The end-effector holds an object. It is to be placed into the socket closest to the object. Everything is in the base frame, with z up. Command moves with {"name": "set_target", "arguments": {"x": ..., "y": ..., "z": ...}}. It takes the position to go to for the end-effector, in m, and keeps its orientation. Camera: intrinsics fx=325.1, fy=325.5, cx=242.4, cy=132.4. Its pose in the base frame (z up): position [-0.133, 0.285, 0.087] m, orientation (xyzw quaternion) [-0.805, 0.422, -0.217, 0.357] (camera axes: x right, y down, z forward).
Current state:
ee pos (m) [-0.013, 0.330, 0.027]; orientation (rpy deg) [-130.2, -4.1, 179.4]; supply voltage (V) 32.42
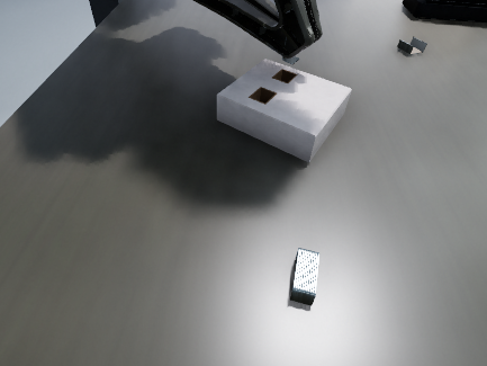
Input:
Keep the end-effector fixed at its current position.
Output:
{"name": "set_target", "arguments": {"x": -0.013, "y": 0.330, "z": 0.027}}
